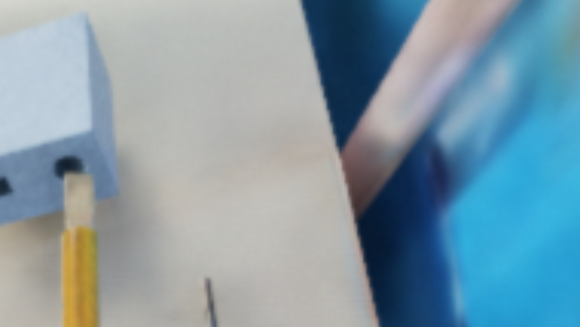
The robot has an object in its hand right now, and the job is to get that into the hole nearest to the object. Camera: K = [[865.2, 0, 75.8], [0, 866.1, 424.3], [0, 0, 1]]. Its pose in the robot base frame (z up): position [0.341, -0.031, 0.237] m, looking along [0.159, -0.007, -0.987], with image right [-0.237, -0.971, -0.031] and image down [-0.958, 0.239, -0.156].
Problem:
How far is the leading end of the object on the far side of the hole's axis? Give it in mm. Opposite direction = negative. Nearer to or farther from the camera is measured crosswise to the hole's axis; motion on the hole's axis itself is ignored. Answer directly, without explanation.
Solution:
-3.2

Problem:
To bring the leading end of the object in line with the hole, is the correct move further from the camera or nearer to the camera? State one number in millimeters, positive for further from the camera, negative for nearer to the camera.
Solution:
3.2

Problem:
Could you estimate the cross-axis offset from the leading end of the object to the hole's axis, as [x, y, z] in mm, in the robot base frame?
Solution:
[-0.7, 2.1, -3.0]

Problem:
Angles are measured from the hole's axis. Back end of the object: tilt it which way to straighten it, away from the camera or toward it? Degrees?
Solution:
Toward the camera, 9.4°

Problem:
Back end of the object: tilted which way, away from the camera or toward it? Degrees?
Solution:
Away from the camera, 9.4°

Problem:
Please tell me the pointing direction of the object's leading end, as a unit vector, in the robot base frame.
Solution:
[0.96, -0.19, -0.18]

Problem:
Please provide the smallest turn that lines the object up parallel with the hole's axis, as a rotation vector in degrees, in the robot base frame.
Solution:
[2, 9, 0]

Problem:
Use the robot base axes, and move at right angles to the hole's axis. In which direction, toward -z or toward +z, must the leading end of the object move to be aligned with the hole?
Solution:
-z
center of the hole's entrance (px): [70, 168]
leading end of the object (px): [79, 174]
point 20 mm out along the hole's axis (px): [72, 238]
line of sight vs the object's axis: 54.4°
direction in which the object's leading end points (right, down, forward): [-0.03, -0.94, 0.33]
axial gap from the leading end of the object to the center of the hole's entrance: 4.9 mm
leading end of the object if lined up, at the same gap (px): [70, 185]
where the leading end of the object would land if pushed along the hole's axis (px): [78, 157]
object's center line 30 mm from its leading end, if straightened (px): [83, 285]
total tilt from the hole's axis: 9.4°
